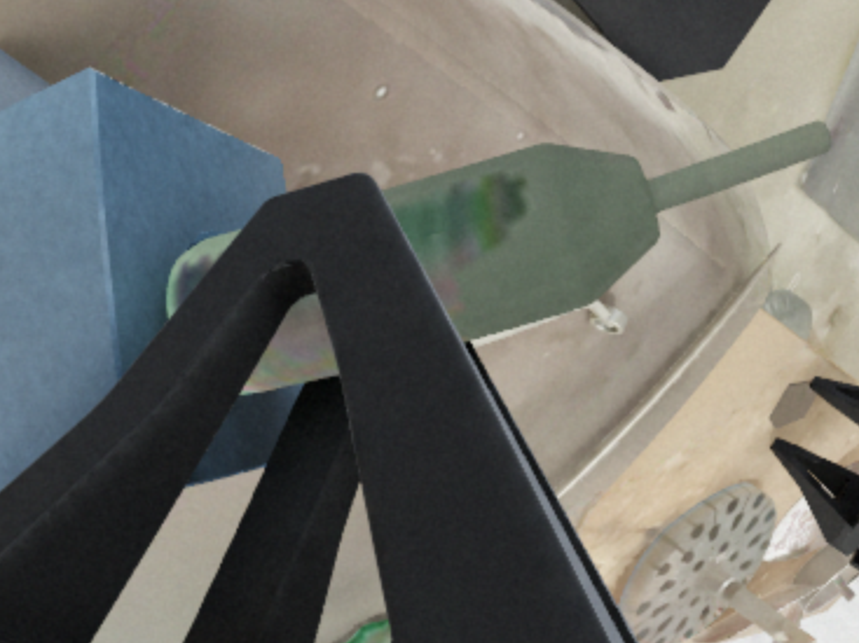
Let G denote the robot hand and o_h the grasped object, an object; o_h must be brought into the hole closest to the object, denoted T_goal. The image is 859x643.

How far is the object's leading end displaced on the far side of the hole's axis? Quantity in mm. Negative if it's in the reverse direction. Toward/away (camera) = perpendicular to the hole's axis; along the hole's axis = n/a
-9.3
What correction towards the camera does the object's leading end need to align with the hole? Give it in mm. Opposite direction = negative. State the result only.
-9.3
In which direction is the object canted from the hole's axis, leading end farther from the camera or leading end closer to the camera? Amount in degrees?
Closer, 2°
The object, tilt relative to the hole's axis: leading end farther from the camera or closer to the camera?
Closer
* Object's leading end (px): [208, 320]
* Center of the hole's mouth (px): [231, 312]
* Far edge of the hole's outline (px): [270, 303]
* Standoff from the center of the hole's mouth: 1.7 mm
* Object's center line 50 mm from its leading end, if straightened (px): [572, 224]
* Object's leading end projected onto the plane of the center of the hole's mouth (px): [198, 323]
